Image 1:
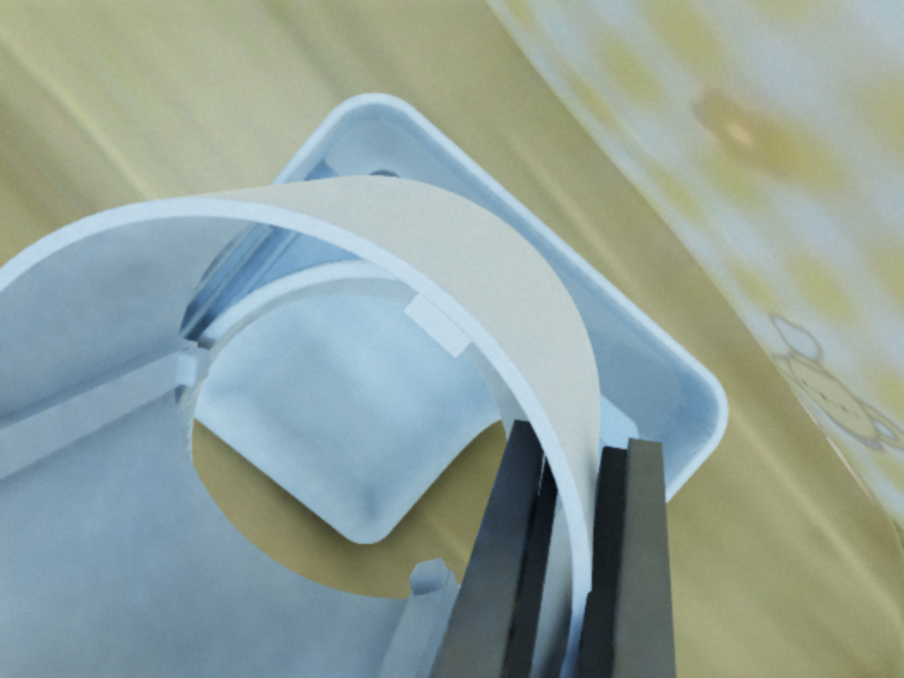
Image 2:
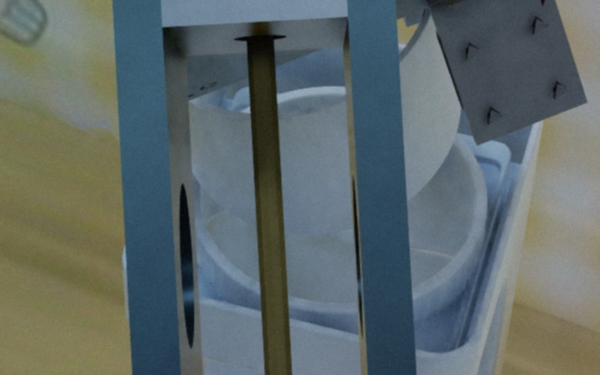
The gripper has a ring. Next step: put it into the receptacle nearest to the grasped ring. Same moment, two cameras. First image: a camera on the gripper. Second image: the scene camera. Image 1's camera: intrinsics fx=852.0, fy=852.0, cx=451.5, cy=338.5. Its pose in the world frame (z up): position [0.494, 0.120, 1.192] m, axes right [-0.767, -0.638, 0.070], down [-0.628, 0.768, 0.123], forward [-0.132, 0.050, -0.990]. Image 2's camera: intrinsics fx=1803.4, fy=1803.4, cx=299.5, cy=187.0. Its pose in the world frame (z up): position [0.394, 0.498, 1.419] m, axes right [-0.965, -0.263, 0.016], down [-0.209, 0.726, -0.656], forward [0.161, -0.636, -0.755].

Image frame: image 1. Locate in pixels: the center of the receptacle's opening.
[380, 461]

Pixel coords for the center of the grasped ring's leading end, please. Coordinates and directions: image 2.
[319, 109]

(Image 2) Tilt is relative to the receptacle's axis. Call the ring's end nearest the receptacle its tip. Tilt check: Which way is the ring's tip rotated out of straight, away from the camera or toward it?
The tip is rotated 12° away from the camera.

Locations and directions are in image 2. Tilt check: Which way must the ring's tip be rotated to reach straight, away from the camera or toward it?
The tip must be rotated 12° toward the camera.

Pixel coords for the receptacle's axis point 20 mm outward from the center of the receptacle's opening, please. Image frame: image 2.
[345, 125]

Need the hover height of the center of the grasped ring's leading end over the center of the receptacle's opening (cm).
1.33 cm

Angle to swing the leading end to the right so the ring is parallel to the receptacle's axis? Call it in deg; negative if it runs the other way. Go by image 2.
-10

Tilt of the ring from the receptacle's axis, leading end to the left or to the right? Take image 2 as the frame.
right

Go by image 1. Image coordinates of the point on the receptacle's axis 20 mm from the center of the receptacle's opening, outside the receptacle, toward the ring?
[379, 491]

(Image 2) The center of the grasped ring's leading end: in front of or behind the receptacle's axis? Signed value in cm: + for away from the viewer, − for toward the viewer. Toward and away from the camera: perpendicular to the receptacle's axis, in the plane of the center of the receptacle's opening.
+1.24

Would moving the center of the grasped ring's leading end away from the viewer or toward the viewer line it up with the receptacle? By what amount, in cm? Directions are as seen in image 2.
toward, 1.24 cm

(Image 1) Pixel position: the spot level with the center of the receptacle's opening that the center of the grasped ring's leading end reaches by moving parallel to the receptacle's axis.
[374, 390]

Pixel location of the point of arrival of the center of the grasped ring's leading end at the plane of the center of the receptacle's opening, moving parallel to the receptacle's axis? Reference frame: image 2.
[318, 140]

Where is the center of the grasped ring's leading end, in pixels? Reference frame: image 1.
[372, 403]

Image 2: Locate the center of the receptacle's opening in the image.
[342, 172]

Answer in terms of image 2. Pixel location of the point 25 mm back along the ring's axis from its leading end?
[305, 62]

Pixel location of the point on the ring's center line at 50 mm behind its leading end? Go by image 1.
[266, 518]

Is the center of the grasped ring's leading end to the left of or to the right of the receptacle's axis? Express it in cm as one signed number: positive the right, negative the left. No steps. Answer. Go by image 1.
-0.11
